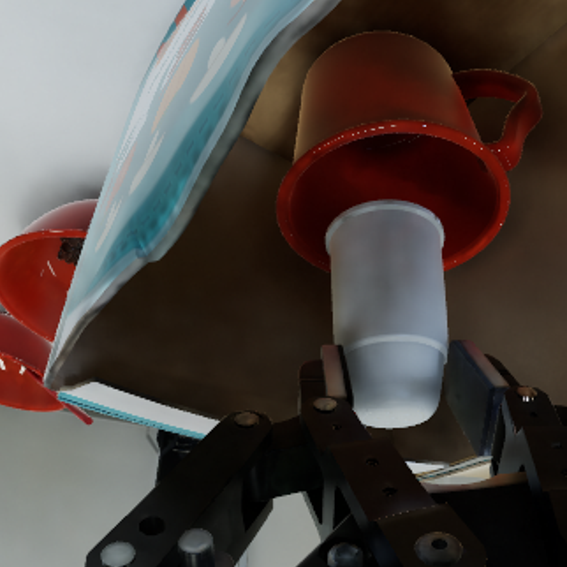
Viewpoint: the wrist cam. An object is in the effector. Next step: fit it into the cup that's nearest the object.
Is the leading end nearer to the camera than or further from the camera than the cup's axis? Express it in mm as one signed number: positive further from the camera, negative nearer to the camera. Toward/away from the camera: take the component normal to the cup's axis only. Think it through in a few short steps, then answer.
Leading end at (384, 236), cup at (394, 217)
Gap along the axis ≈ 4.2 mm
Pushed straight in, it lands at (383, 227)
Its miss has a component of 9.7 px further from the camera
Scale that way ≈ 1.68 px/mm
Offset = 9.7 / 1.68 = 5.8 mm
=> 5.8

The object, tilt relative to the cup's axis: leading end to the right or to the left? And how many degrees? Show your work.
Leading end at (384, 236)
50 mm back along its center line: (391, 356)
If it were straight, that would be at (392, 354)
The difference has a component of 1.8 px to the left
At about 3.0 px/mm, that's 1.8 / 3.0 = 0.6 mm
Its tail end leans asin(0.6 / 50) = 1° that way, so its leading end points to the right
=> right, 1°
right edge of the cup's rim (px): (500, 207)
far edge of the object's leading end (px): (388, 269)
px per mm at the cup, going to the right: 2.6
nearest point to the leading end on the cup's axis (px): (395, 225)
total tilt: 1°
